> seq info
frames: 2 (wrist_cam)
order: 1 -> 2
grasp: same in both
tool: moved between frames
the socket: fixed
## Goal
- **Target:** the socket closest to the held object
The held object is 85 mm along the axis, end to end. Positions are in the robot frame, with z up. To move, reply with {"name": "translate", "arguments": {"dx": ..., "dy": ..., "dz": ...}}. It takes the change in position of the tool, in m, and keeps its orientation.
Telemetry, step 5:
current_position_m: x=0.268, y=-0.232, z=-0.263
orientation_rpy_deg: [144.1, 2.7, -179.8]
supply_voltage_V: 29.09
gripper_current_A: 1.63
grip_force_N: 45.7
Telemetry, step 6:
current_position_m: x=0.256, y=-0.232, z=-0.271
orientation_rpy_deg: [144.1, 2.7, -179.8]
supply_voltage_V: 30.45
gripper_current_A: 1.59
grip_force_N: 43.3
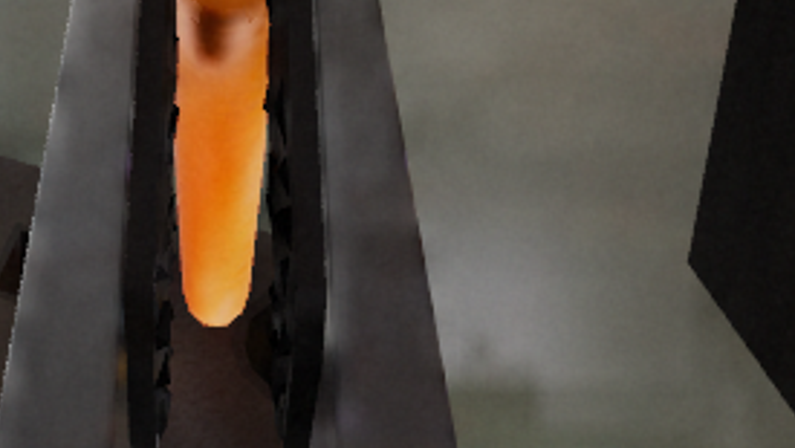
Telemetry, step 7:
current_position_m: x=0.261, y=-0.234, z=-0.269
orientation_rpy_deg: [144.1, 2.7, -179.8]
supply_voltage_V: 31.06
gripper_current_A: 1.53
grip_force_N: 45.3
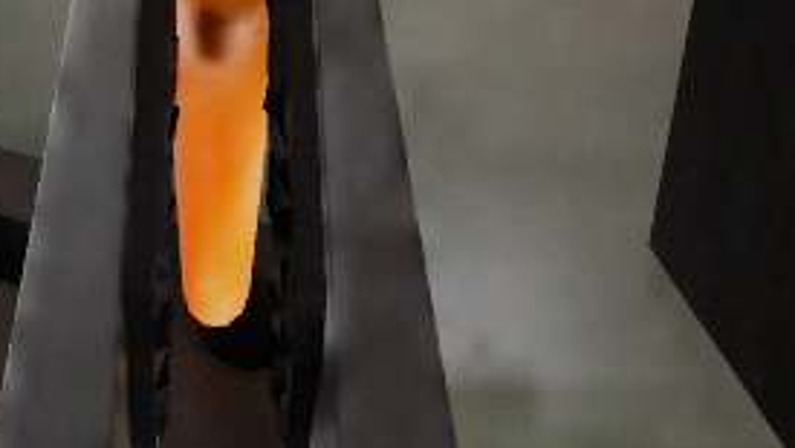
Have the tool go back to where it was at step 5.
{"name": "translate", "arguments": {"dx": 0.007, "dy": 0.002, "dz": 0.006}}
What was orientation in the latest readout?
[144.1, 2.7, -179.8]
